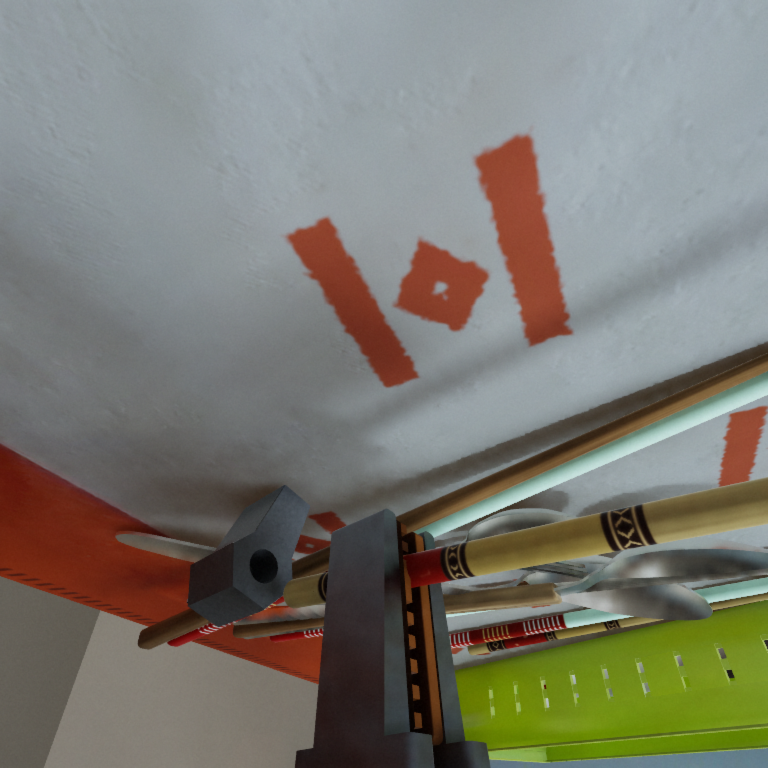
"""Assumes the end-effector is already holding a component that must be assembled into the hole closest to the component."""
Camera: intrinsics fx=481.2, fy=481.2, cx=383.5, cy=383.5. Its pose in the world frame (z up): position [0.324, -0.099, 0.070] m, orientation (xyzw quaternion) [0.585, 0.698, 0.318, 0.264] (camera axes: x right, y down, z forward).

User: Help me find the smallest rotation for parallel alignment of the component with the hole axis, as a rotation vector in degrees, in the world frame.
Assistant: [-2, -3, 6]
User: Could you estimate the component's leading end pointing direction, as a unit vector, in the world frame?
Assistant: [0.75, -0.65, -0.07]
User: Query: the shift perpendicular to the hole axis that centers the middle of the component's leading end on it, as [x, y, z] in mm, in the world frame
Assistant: [-3.7, -5.2, -6.5]
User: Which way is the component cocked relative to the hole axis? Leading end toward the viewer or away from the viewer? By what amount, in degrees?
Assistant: Toward, 3 degrees
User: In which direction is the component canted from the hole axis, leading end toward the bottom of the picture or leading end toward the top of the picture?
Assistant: Up
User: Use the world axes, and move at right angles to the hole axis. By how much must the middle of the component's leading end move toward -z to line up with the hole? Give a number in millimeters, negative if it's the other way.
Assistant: 6.5
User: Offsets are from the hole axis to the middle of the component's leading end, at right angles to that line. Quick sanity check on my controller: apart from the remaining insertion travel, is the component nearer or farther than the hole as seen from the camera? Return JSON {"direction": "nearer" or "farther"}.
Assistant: {"direction": "farther"}
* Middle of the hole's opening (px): [264, 566]
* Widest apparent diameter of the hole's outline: 34 px
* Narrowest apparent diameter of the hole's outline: 28 px
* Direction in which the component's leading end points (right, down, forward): [-0.78, 0.36, 0.52]
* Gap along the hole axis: 4.5 mm
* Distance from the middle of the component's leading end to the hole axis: 9.1 mm
